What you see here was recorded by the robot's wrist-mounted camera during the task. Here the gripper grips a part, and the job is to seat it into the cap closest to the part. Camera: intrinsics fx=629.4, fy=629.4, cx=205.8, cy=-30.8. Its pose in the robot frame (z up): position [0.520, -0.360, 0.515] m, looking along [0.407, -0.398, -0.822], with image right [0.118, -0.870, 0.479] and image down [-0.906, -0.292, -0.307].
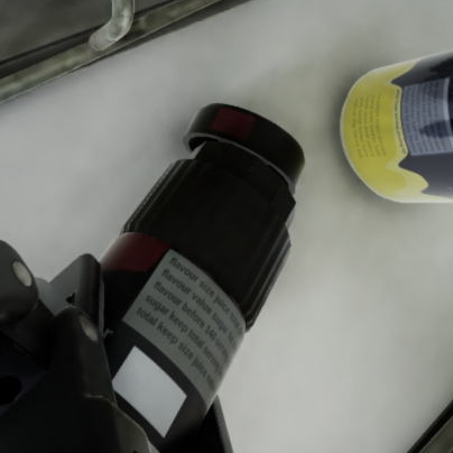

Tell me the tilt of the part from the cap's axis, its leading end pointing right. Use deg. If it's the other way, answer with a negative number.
8

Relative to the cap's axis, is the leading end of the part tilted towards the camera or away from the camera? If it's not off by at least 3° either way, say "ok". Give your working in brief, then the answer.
If it were straight, the part would be seen about 74° from end-on
It's seen about 62° from end-on
Its back end leans 74 - 62 = 12° towards the camera, so its leading end points away from the camera
Answer: Away

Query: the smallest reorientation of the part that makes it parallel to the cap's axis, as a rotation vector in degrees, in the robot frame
[-3, -6, 12]

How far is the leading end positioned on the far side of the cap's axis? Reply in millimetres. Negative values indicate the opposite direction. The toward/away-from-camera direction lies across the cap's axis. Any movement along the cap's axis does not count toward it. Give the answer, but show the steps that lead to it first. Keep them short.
Leading end at (243, 183), cap at (237, 166)
Gap along the axis ≈ 9.9 mm
Pushed straight in, it lands at (255, 154)
Its miss has a component of 18.8 px towards the camera
Scale that way ≈ 0.97 px/mm
Offset = 18.8 / 0.97 = 19.4 mm
Answer: -19.4

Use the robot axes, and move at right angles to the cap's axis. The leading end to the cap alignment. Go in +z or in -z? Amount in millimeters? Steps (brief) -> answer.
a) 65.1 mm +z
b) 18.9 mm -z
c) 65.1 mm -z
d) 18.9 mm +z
Move right ≈ -3.8 mm, along [-0.32, -0.83, 0.46]
Move away from the camera ≈ 19.3 mm, along [-0.16, -0.43, -0.89]
z: -3.8 × 0.46 + 19.3 × -0.89 = -18.9 mm
Answer: b

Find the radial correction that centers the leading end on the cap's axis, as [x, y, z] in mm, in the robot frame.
[-1.8, -5.1, -19.0]
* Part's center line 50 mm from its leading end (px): (147, 336)
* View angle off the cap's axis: 73°
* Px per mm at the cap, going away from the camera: 0.9
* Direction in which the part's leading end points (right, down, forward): [0.52, -0.55, 0.65]
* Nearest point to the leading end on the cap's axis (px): (225, 193)
